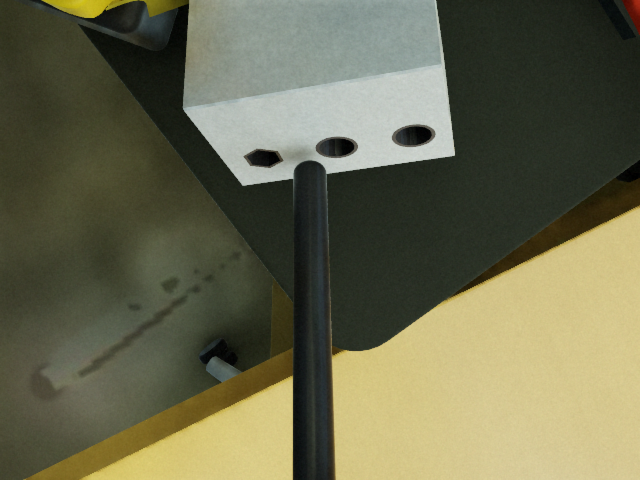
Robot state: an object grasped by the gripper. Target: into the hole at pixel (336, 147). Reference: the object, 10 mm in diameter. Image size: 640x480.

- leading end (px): [309, 166]
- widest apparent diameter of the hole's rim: 35 px
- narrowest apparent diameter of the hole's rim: 18 px
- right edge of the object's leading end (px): [325, 166]
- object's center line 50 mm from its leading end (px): [311, 315]
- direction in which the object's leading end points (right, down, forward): [-0.02, -0.84, 0.54]
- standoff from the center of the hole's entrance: 4.9 mm
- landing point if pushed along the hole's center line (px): [309, 152]
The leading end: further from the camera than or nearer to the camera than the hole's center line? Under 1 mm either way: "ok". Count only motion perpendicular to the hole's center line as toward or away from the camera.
further
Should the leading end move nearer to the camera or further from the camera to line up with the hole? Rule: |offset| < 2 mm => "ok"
nearer
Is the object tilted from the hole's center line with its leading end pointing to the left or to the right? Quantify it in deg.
0 degrees
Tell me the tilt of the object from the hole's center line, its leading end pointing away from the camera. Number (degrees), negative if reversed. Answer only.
+10
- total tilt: 10 degrees
